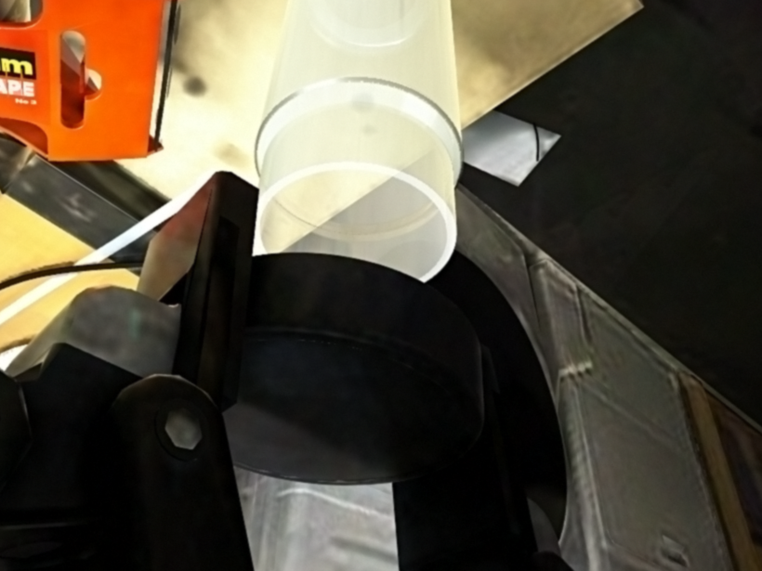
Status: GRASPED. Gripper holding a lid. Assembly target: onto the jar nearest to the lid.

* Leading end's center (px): (319, 353)
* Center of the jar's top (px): (352, 238)
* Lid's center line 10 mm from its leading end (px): (312, 409)
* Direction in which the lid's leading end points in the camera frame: [0.10, -0.76, 0.64]
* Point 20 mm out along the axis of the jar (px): (346, 321)
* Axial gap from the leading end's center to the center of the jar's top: 30.9 mm
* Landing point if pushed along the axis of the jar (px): (333, 215)
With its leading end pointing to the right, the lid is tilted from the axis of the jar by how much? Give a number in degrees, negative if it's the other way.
1
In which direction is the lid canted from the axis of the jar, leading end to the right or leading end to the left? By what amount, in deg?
1° right
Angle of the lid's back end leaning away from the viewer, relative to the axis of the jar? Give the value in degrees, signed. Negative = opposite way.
0
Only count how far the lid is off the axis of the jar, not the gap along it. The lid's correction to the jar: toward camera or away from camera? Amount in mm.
Away from camera, 6.3 mm.
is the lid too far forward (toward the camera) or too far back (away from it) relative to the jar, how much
too far forward, 6.3 mm
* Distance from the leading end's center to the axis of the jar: 7.5 mm
